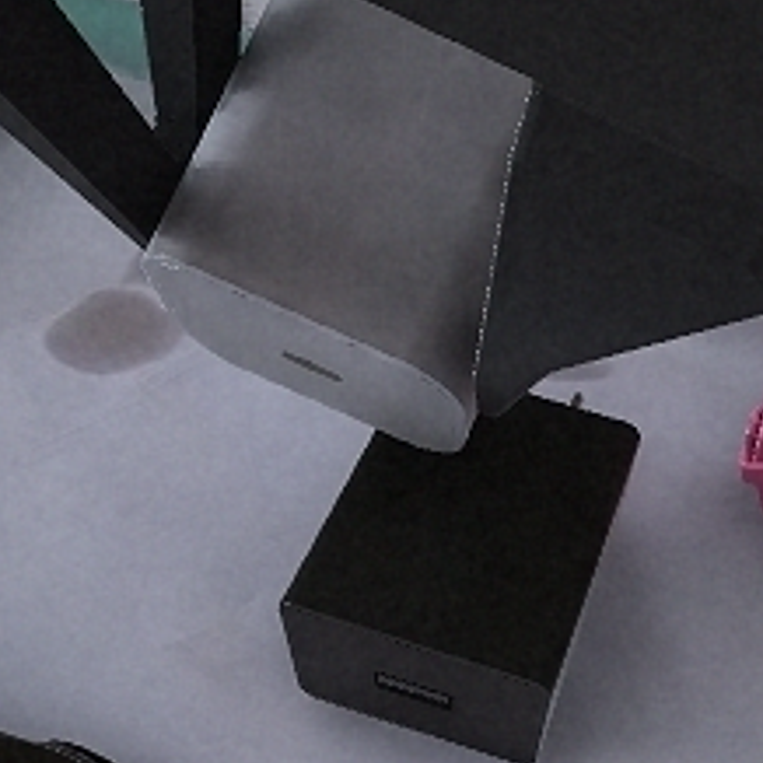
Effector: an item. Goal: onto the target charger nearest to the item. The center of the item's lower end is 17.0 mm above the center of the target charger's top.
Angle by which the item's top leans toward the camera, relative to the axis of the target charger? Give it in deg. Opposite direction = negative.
25
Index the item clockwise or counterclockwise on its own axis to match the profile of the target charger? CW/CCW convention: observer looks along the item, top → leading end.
counterclockwise
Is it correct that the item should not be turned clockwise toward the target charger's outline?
Yes
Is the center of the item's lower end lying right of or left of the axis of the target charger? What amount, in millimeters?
left, 13.3 mm
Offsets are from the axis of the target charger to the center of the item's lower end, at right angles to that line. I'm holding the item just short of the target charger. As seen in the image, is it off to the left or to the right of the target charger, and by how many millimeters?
To the left, 13.3 mm
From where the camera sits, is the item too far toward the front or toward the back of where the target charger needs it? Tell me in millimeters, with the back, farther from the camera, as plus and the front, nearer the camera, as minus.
+28.3 mm
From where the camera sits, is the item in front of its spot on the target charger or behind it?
behind
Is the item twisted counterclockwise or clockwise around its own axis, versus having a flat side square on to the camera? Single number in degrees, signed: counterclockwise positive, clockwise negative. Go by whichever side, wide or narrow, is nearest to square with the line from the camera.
-28
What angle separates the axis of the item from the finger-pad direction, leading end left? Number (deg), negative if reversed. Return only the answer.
0
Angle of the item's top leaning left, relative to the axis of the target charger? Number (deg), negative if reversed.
-1
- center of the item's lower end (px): (381, 279)
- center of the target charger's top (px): (473, 505)
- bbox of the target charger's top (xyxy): [276, 356, 641, 687]
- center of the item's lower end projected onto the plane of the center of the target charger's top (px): (387, 369)
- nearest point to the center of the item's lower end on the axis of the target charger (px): (477, 422)
